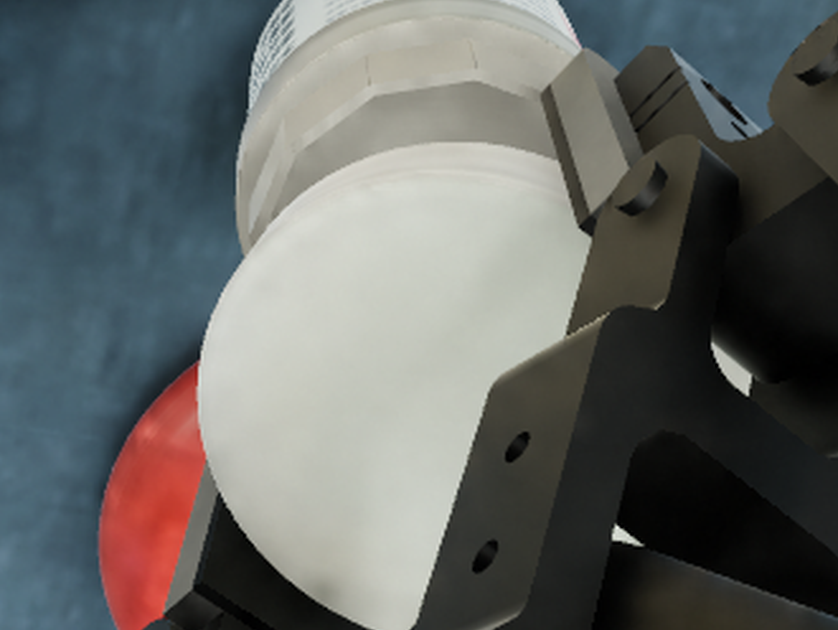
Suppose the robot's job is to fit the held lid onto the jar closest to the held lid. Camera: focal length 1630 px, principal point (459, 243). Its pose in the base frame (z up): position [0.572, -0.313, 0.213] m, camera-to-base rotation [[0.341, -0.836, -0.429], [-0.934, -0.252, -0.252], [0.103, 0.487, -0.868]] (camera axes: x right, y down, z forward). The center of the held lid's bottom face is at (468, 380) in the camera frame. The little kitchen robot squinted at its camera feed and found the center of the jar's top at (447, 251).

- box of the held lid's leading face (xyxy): [224, 141, 720, 596]
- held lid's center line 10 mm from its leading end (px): (453, 424)
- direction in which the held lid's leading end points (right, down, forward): [0.15, -0.35, 0.92]
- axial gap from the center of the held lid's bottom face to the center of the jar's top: 25.2 mm
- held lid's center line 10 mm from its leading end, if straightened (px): (479, 437)
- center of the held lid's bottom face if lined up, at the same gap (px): (470, 371)
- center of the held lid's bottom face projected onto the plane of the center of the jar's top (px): (445, 260)
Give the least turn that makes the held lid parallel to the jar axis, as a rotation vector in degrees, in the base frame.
[16, -3, 0]
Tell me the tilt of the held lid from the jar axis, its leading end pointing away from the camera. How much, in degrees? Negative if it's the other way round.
+11
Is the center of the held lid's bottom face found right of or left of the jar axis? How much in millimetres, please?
left, 0.5 mm
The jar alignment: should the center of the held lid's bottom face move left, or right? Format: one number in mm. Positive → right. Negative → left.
+0.5
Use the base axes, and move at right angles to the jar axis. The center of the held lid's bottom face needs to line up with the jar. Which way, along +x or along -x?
+x
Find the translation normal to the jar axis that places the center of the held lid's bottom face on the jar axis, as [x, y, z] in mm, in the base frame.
[1.2, 0.2, 0.0]
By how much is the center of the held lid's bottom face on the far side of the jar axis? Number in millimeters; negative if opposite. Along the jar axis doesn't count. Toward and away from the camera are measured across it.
+1.2
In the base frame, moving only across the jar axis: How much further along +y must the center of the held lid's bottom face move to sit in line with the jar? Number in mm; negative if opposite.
+0.2
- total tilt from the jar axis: 17 deg
